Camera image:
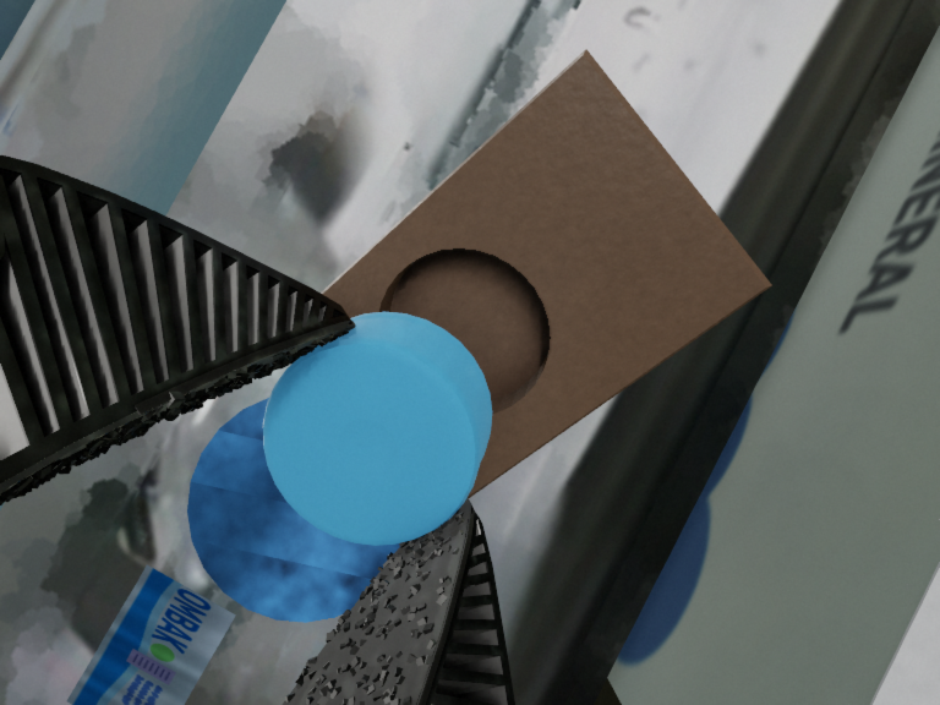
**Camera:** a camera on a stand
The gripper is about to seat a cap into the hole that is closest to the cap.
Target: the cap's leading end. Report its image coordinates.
(390, 411)

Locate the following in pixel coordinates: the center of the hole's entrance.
(461, 336)

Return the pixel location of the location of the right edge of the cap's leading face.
(492, 415)

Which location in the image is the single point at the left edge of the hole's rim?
(377, 331)

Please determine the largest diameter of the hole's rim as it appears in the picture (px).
175 px

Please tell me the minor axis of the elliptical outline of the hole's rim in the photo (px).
164 px

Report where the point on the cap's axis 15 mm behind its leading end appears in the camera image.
(368, 446)

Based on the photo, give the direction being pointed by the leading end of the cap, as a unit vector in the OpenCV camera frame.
[0.11, -0.26, 0.96]

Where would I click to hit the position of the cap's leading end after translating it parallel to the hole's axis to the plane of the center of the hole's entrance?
(438, 347)

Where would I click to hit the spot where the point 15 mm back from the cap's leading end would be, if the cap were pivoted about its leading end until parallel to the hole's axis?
(361, 450)

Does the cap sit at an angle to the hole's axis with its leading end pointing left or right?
Left

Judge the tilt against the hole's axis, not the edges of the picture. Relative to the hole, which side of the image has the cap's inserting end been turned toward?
Left

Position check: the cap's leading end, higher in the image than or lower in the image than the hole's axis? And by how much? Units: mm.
Lower, 2.8 mm

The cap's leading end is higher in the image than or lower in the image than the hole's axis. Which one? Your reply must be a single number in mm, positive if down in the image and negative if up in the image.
2.8

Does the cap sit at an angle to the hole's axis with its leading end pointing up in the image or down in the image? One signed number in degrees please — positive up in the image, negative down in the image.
-3

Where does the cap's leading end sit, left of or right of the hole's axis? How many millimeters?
Left, 5.1 mm

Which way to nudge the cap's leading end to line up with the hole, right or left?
Right
